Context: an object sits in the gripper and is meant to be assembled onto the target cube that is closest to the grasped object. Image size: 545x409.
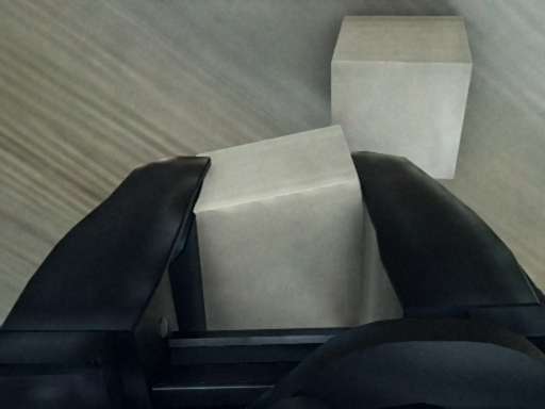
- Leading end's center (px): [282, 205]
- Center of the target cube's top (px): [395, 123]
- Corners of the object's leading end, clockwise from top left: [195, 154], [340, 123], [363, 252], [232, 276]
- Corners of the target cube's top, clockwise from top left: [330, 60], [474, 63], [454, 180], [330, 173]
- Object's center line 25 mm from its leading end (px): [282, 269]
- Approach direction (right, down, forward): [0.20, -0.61, 0.77]
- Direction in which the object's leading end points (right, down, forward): [0.02, -0.41, 0.91]
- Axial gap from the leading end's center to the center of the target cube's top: 23.5 mm
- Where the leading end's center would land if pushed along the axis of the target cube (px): [300, 144]
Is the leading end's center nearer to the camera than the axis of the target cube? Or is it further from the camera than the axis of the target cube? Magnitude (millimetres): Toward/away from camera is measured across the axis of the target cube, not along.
Further, 9.4 mm
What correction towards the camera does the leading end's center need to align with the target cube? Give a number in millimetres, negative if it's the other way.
9.4
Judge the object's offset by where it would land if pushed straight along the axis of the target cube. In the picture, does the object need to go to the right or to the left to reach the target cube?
It needs to go to the right.
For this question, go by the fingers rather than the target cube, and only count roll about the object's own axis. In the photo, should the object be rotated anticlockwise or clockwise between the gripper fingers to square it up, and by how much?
It should be rotated 10.2° clockwise between the fingers.
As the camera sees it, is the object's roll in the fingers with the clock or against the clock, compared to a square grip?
against the clock
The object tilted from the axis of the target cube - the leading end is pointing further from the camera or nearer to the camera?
Further
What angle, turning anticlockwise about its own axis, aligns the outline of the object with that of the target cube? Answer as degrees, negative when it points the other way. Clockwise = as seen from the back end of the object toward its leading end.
-10.5
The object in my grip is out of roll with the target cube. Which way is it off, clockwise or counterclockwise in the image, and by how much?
Counterclockwise, by 10.5°.
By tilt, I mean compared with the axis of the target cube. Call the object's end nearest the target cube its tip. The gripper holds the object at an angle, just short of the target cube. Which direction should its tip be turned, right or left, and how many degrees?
Right, 9.1 degrees
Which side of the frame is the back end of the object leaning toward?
Right
